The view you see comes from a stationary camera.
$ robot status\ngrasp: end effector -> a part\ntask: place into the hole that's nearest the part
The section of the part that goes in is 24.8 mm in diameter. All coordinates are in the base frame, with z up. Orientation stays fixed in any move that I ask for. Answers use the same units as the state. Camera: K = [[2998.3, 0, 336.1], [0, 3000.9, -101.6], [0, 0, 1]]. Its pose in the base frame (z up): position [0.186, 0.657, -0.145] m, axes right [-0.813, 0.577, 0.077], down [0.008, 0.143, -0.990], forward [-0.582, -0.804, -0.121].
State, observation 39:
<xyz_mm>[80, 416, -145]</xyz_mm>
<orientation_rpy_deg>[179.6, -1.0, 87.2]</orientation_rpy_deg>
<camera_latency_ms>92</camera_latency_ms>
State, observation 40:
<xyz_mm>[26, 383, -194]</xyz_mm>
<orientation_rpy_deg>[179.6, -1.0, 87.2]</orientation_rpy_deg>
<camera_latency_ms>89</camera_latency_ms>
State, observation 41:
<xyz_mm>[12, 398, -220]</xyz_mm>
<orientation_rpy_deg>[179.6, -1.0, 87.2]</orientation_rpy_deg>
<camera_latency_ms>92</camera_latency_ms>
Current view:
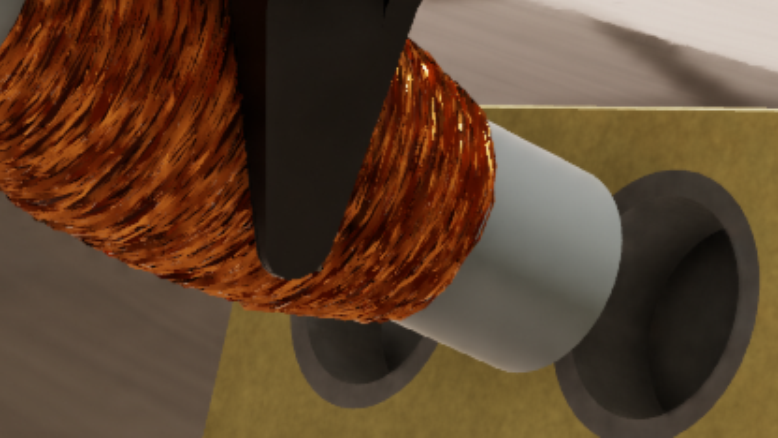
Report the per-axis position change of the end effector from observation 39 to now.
[-68, -18, -75]
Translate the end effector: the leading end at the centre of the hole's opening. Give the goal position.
[-5, 399, -226]
